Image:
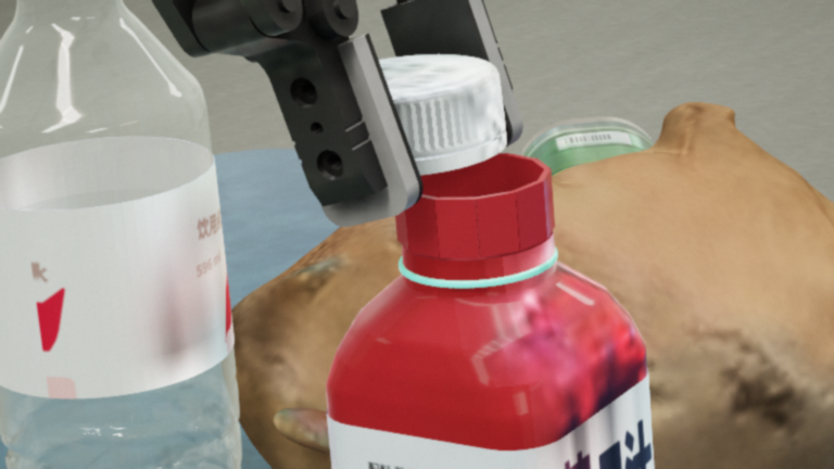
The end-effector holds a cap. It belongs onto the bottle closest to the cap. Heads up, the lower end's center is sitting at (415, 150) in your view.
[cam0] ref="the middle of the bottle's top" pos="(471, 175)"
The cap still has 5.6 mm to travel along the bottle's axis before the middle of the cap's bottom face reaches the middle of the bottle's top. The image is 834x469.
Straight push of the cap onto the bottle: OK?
Not yet. Shift the cap 11.7 mm right and 4.1 mm closer to the camera. Then push it straight on.
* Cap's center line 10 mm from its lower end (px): (410, 105)
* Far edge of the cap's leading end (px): (414, 126)
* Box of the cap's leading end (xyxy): [324, 124, 507, 177]
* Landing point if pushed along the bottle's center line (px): (417, 174)
